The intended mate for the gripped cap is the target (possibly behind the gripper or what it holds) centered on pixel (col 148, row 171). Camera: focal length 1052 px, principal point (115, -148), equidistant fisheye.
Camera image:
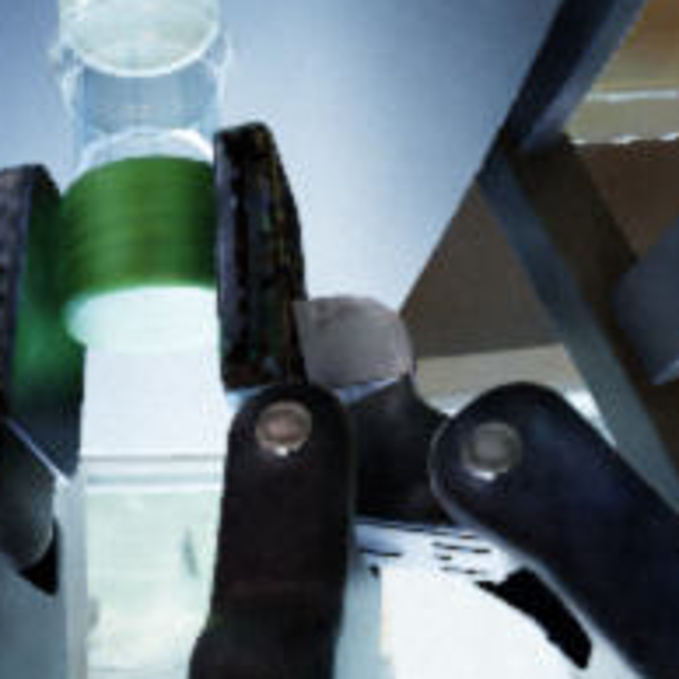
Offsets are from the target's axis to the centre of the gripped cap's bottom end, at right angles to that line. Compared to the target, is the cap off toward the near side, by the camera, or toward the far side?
Toward the far side, 2.4 mm.
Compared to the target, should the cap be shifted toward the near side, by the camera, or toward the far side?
Toward the near side, 2.4 mm.
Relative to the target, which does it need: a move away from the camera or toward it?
toward
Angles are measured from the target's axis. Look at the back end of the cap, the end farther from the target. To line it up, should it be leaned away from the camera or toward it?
Toward it
